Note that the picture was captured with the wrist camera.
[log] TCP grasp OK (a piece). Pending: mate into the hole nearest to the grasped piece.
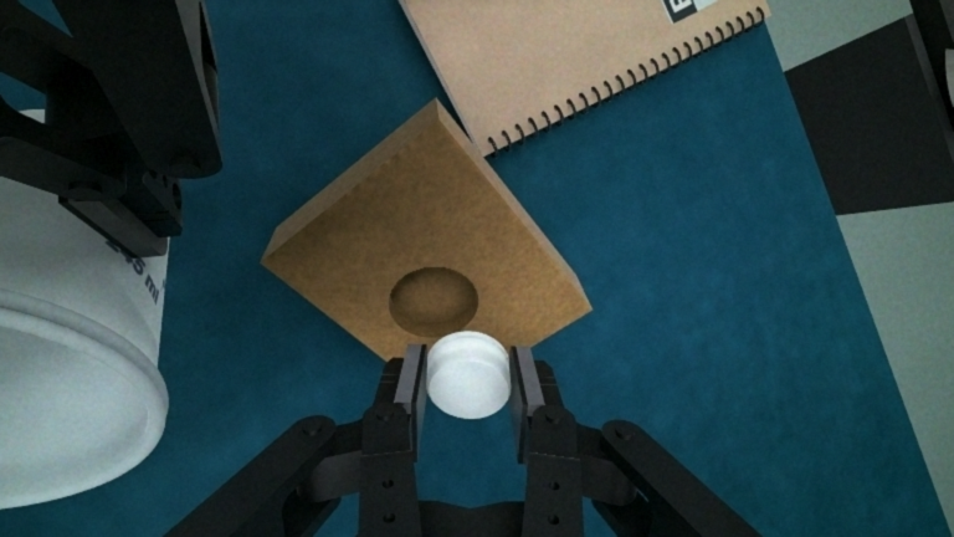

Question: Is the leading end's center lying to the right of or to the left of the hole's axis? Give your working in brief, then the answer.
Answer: Leading end at x=467, y=362, hole at x=433, y=304
Gap along the axis ≈ 22.9 mm
Pushed straight in, it lands at x=462, y=323
Its miss has a component of 27.1 px to the right
Scale that way ≈ 2.46 px/mm
Offset = 27.1 / 2.46 = 11.0 mm
Answer: right
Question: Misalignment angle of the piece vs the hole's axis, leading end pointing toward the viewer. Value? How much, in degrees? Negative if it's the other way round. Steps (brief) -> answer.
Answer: Leading end at x=467, y=362
10 mm back along its center line: x=467, y=381
If it were straight, that would be at x=470, y=382
The difference has a component of 1.4 px toward the viewer
At about 1.95 px/mm, that's 1.4 / 1.95 = 0.7 mm
Its back end leans asin(0.7 / 10) = 4° that way, so its leading end points away from the viewer
Answer: -4
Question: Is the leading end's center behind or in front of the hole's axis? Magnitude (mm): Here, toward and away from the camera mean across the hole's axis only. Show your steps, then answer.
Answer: Leading end at x=467, y=362, hole at x=433, y=304
Gap along the axis ≈ 22.9 mm
Pushed straight in, it lands at x=462, y=323
Its miss has a component of 21.9 px away from the viewer
Scale that way ≈ 1.91 px/mm
Offset = 21.9 / 1.91 = 11.5 mm
Answer: behind, 11.5 mm
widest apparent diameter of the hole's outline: 90 px
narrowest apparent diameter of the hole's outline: 70 px
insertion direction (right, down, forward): [-0.11, -0.55, 0.83]
